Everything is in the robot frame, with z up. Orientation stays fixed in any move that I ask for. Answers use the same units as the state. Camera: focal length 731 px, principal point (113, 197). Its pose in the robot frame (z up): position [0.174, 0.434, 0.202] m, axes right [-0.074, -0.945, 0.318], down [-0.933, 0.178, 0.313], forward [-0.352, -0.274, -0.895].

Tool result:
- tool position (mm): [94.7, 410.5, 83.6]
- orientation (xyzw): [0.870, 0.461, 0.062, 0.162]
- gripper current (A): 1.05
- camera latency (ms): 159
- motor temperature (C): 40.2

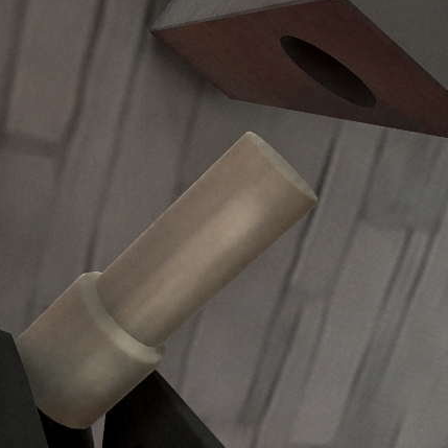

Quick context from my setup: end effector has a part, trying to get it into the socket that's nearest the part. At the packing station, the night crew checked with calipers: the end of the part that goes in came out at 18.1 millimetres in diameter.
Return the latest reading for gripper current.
1.05 A
